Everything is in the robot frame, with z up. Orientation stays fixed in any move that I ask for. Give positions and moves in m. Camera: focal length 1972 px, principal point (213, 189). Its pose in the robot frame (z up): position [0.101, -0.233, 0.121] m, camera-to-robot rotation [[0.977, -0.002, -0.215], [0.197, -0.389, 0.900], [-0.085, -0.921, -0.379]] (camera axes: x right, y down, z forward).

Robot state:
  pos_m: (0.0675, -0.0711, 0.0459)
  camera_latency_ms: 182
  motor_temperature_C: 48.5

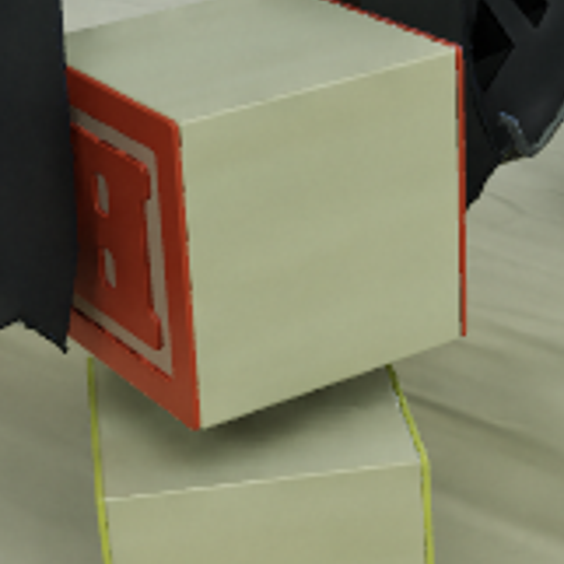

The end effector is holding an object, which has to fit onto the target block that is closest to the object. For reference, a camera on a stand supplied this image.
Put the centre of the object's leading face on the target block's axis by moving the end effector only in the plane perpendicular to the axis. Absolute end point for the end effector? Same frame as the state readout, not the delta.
(0.0672, -0.0750, 0.0459)
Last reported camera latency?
182 ms
